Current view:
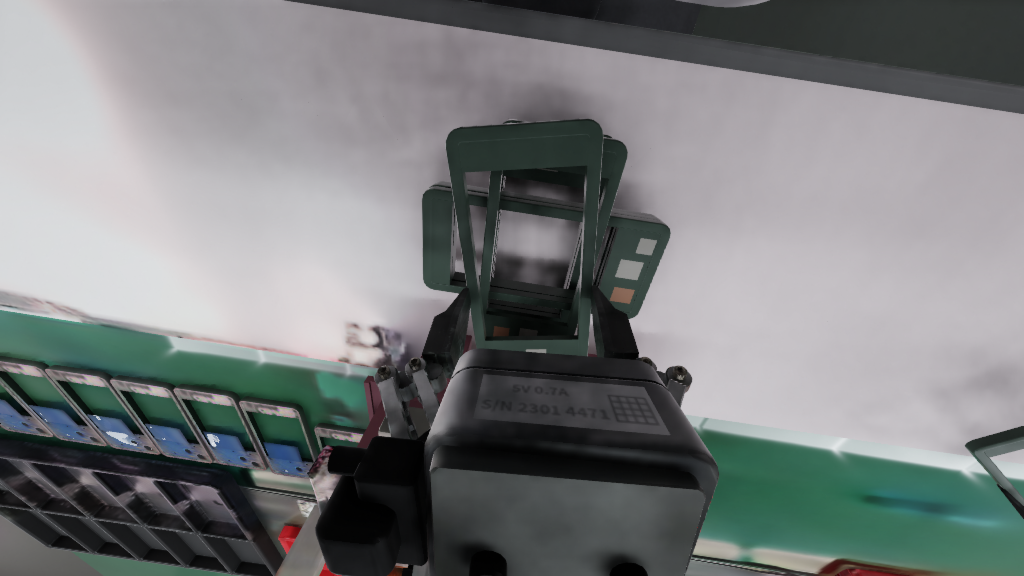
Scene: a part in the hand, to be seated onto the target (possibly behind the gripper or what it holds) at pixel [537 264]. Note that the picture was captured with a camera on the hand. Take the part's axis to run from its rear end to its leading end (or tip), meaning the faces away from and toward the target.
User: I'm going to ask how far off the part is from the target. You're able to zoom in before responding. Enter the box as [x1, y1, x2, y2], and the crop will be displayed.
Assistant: [290, 0, 770, 480]
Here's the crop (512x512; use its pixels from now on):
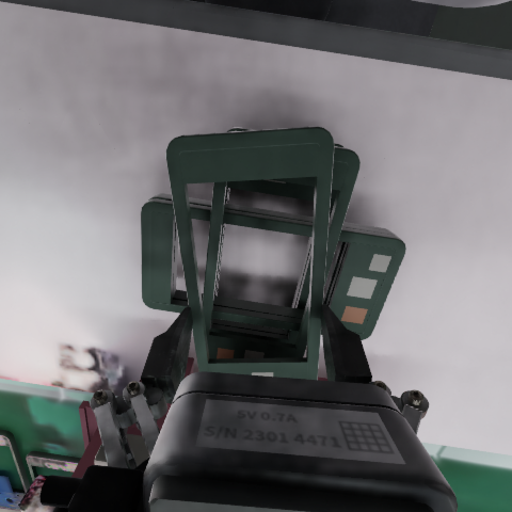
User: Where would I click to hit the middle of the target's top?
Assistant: (264, 282)
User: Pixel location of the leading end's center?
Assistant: (254, 290)
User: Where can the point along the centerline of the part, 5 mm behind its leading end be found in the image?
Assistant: (254, 294)
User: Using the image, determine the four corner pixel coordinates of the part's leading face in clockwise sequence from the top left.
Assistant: (165, 136), (333, 124), (314, 395), (204, 395)
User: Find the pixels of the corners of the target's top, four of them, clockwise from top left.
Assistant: (217, 128), (366, 151), (295, 386), (195, 370)
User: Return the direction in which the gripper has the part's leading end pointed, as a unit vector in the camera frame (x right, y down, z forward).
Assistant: [0.06, -0.50, 0.86]
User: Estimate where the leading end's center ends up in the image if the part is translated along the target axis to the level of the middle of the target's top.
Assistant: (255, 275)
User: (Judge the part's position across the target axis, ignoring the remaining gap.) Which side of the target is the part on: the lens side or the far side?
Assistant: the lens side
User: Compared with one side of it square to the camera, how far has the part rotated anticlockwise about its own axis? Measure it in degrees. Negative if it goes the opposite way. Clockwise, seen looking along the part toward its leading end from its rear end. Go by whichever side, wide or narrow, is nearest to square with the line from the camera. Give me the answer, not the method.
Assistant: 3
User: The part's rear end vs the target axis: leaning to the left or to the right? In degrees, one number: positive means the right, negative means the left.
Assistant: 1
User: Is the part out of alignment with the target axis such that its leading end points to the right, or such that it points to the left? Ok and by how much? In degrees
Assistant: left, 1 deg
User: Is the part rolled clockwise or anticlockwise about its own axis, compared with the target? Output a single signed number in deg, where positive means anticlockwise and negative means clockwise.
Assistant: 11
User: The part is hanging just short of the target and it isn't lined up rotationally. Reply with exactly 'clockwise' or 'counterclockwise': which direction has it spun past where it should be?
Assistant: counterclockwise
